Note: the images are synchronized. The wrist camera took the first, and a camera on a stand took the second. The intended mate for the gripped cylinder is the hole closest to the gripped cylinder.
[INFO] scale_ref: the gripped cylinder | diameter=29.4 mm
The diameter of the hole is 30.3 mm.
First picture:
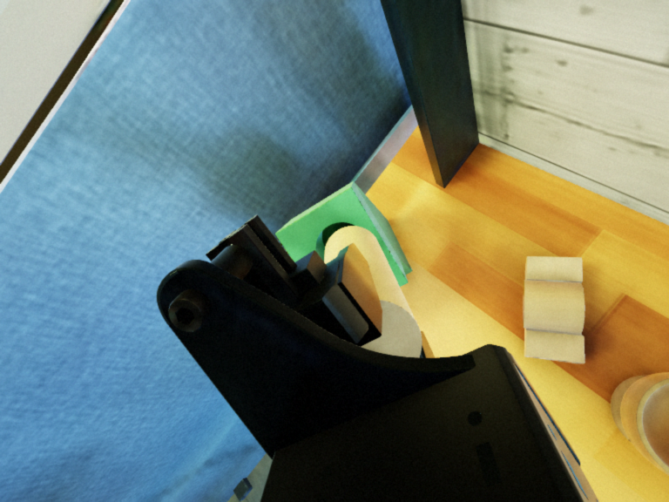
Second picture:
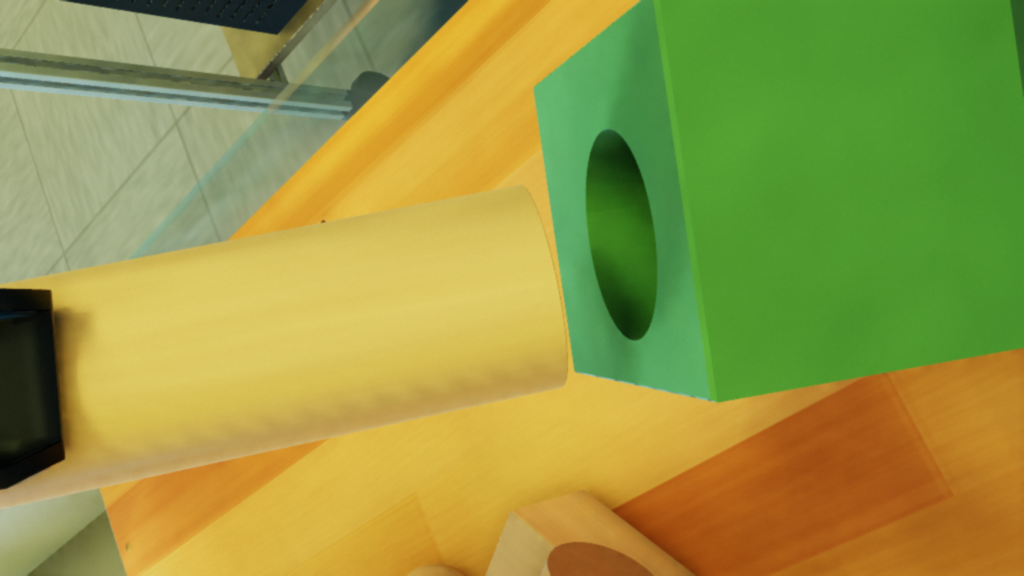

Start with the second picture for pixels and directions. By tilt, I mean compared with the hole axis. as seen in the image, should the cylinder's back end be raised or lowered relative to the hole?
it should be raised.
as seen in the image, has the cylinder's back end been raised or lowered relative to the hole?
it's been lowered.
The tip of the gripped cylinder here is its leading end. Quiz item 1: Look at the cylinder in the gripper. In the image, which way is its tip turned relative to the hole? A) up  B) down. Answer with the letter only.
A
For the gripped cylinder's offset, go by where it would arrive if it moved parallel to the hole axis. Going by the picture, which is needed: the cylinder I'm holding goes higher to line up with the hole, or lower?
higher
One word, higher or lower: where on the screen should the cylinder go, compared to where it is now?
higher
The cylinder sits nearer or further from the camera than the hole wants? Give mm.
Further, 2 mm.
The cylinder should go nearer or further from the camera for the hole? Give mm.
Nearer, 2 mm.
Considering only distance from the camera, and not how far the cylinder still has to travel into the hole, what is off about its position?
It is too far from the camera
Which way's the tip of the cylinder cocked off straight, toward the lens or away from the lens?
Toward
